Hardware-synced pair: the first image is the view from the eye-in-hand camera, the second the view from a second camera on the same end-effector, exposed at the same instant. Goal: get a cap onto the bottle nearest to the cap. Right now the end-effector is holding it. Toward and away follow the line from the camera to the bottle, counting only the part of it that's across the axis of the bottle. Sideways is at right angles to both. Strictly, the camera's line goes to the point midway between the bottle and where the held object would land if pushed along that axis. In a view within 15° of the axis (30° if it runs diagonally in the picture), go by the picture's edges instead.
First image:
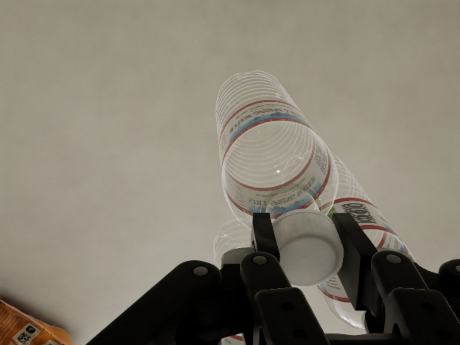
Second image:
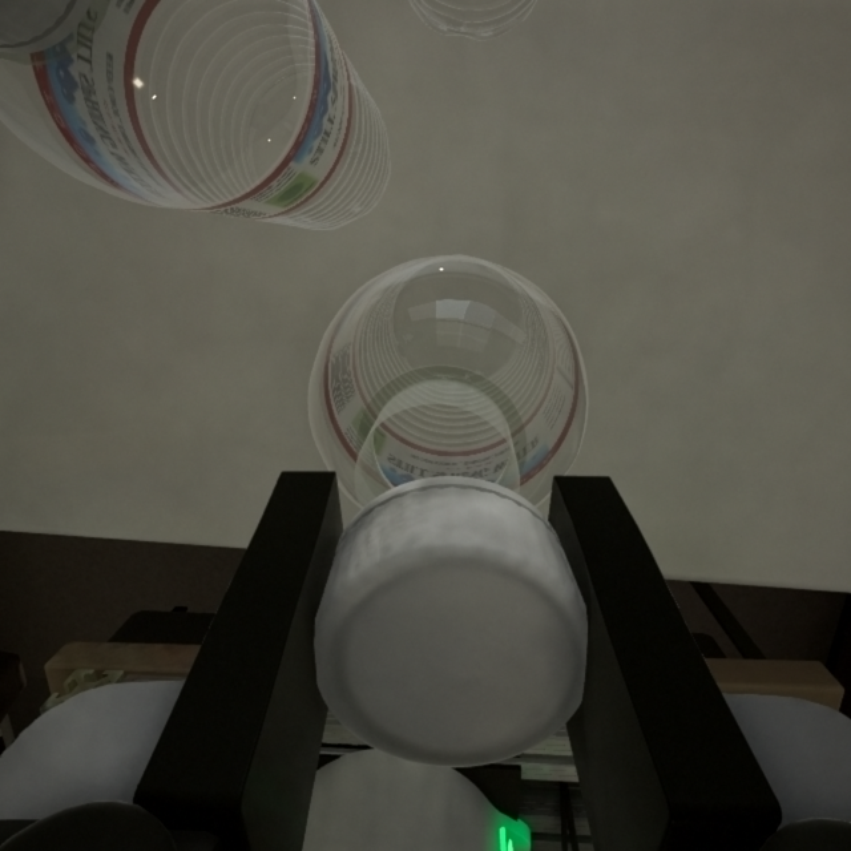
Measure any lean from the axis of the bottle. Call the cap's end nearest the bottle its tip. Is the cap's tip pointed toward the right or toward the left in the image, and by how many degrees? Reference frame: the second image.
Toward the left, 3°
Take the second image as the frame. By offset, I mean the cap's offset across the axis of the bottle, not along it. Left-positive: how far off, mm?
-2.7 mm
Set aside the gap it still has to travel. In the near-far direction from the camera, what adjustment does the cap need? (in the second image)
Move it nearer the camera.
